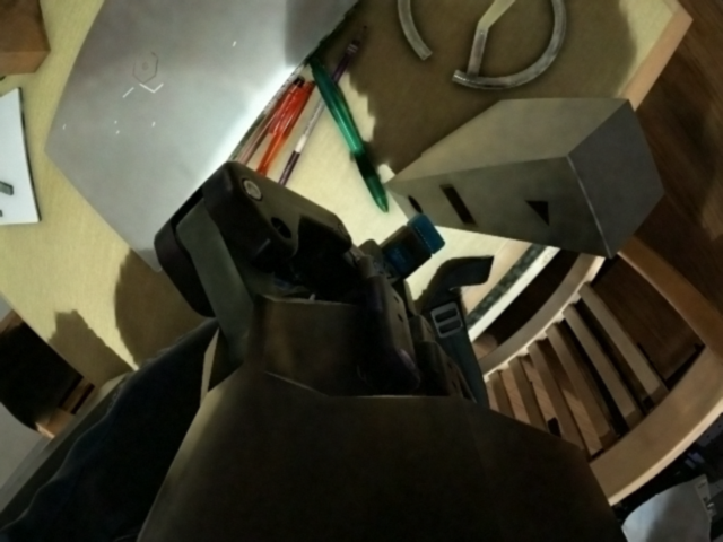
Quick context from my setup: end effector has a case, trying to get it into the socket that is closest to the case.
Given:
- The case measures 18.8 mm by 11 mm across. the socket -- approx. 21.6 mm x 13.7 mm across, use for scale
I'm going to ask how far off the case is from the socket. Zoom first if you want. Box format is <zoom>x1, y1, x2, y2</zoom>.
<zoom>320, 150, 490, 320</zoom>
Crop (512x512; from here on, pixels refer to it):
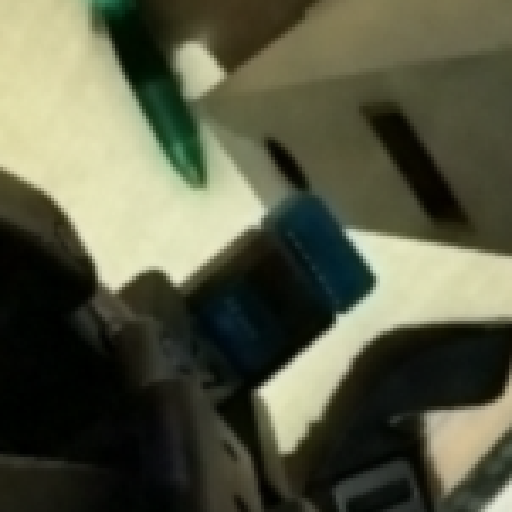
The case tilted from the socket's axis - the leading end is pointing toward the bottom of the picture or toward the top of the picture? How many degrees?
Up, 1°
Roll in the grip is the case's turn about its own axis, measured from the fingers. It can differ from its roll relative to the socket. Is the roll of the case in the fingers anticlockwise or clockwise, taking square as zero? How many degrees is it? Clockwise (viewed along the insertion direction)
Anticlockwise, 1°
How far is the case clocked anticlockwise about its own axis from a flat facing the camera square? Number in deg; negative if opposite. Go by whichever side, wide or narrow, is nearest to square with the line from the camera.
-16
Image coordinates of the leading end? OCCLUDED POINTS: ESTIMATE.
(339, 235)
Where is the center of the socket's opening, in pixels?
(417, 168)
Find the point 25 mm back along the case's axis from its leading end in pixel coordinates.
(220, 335)
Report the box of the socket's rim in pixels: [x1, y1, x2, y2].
[365, 112, 470, 224]
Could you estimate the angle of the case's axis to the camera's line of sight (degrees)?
75°
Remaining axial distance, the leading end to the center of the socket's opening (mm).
17.7 mm
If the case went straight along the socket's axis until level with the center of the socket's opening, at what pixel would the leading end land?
(419, 170)
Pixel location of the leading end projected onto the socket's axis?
(337, 232)
